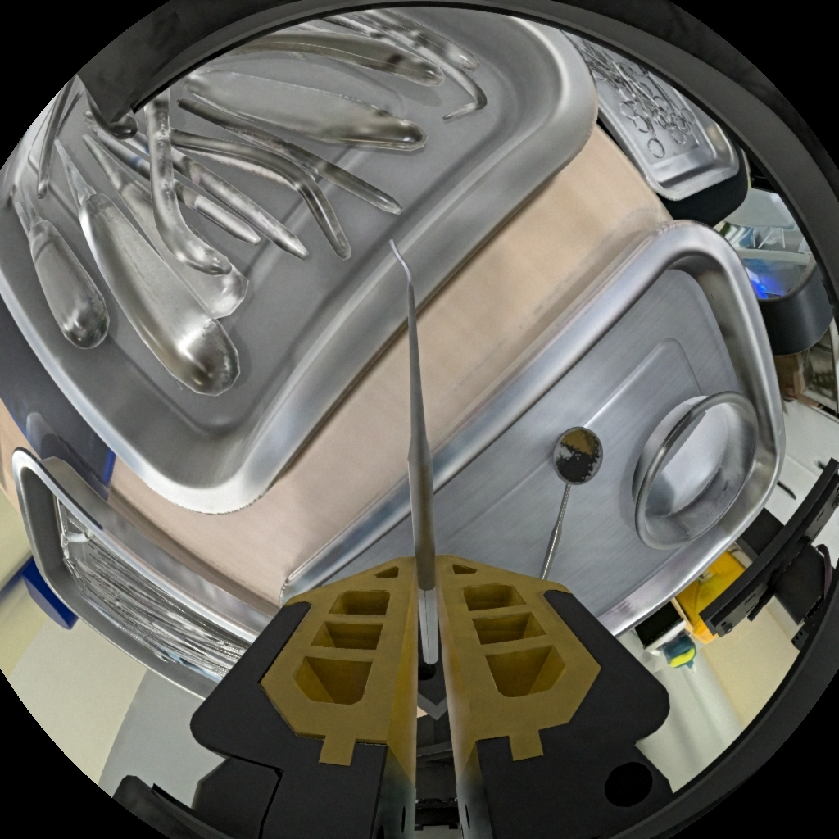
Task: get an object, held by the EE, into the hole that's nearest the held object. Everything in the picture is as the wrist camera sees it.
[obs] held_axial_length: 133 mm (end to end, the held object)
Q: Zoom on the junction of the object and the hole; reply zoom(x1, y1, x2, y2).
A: zoom(390, 610, 490, 710)
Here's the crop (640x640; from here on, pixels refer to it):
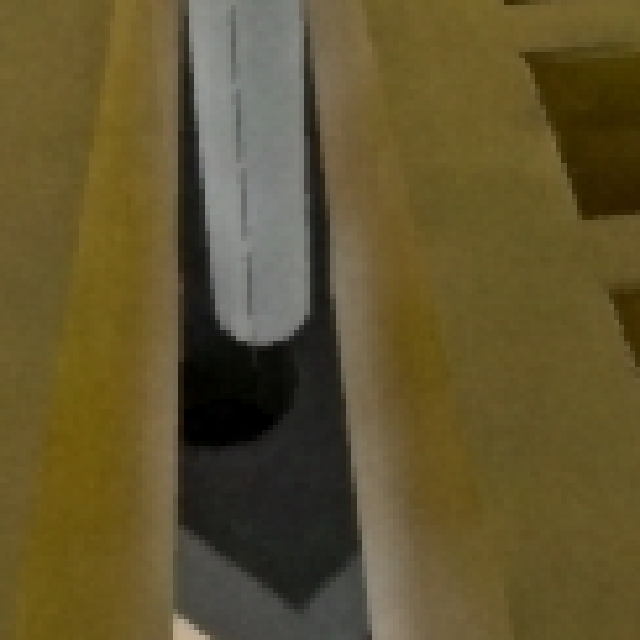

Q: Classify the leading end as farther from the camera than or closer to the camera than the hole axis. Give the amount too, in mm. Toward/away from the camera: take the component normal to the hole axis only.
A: 1.7 mm closer

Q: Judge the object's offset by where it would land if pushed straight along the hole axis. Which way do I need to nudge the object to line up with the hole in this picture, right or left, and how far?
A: Left, 3.1 mm

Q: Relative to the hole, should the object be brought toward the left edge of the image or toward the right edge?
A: It should be brought toward the left edge.

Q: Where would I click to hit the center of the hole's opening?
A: [215, 379]

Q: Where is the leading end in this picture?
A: [262, 310]

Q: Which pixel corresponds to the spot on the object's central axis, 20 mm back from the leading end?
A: [252, 149]

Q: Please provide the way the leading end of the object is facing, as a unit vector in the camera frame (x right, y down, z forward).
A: [0.05, 0.92, 0.38]

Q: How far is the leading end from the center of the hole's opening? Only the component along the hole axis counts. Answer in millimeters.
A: 13.6 mm

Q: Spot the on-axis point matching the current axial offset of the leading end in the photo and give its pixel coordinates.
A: [208, 289]

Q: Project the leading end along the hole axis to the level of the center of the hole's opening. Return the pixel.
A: [265, 399]
